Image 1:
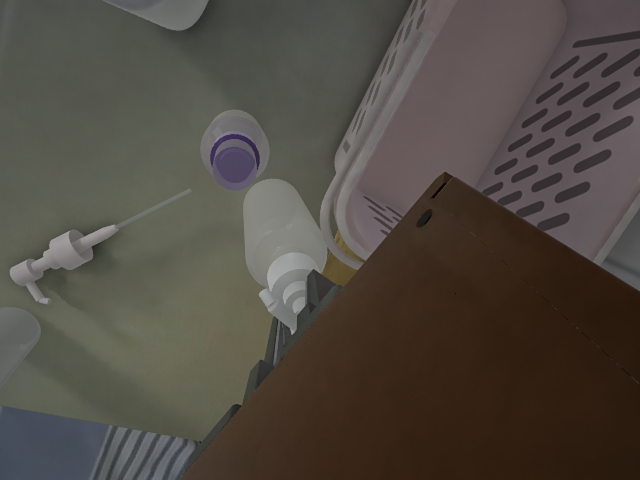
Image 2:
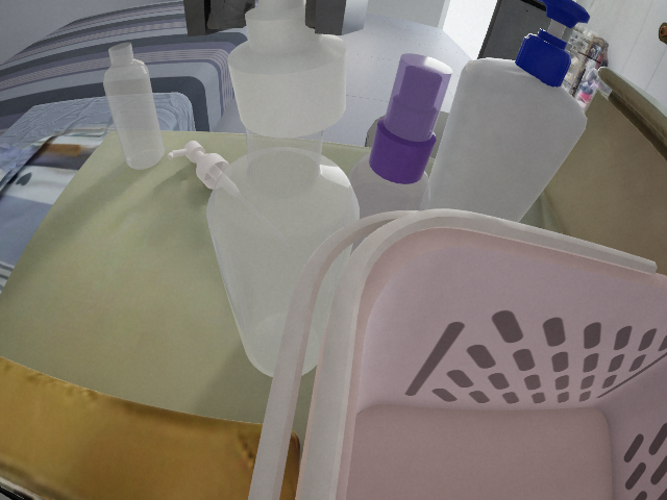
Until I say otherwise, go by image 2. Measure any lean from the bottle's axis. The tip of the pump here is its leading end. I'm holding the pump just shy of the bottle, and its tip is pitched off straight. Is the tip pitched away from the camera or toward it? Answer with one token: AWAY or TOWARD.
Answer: AWAY
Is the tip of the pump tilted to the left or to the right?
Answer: The tip is tilted to the right.
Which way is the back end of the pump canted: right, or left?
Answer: It's canted left.
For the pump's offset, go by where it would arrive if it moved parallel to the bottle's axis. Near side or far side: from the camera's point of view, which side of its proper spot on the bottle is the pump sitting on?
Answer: Far side
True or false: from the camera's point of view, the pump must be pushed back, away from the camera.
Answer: False
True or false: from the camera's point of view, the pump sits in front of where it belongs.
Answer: False
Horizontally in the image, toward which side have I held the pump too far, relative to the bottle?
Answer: The right.
